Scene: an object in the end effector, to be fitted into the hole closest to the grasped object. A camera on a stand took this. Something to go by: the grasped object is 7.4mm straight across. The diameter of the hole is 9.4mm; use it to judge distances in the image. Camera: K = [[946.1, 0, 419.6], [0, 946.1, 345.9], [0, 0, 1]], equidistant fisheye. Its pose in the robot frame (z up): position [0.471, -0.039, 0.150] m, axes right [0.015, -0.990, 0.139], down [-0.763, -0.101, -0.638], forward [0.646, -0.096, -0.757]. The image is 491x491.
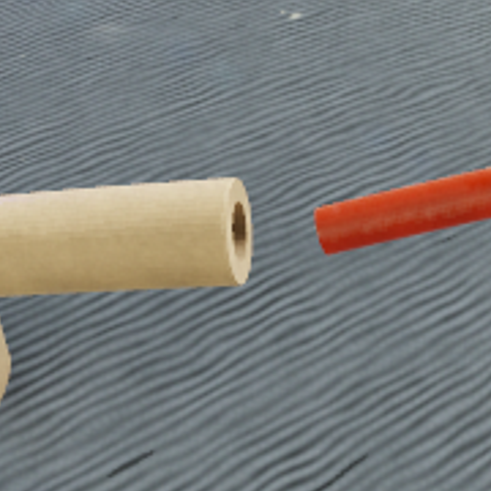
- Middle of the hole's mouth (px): (239, 231)
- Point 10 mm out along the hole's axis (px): (304, 228)

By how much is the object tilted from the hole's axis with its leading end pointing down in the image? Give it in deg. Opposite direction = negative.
10.8

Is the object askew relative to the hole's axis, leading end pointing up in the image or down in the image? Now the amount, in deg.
Down, 10.8°
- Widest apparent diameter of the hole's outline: 61 px
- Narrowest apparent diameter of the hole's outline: 15 px
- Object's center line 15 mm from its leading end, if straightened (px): (421, 228)
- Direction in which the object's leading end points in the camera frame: [-0.97, 0.21, 0.13]

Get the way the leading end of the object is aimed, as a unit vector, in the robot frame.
[-0.09, 0.93, -0.36]

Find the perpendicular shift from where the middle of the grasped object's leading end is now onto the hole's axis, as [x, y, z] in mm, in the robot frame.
[0.3, 0.1, 0.5]
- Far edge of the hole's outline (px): (246, 231)
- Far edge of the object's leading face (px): (326, 231)

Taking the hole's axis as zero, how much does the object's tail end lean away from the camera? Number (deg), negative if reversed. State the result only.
-2.9

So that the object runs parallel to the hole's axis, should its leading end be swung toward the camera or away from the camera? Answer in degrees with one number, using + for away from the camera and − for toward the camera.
-2.9
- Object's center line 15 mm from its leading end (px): (418, 209)

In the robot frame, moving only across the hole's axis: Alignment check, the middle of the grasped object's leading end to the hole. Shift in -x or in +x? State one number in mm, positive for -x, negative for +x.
-0.3
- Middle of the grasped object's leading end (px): (321, 231)

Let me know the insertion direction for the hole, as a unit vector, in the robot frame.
[0.00, 0.98, -0.20]
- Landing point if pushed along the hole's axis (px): (240, 235)

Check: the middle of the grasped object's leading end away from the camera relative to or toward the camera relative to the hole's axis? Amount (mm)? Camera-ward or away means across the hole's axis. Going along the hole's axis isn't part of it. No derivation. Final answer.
Away, 0.2 mm
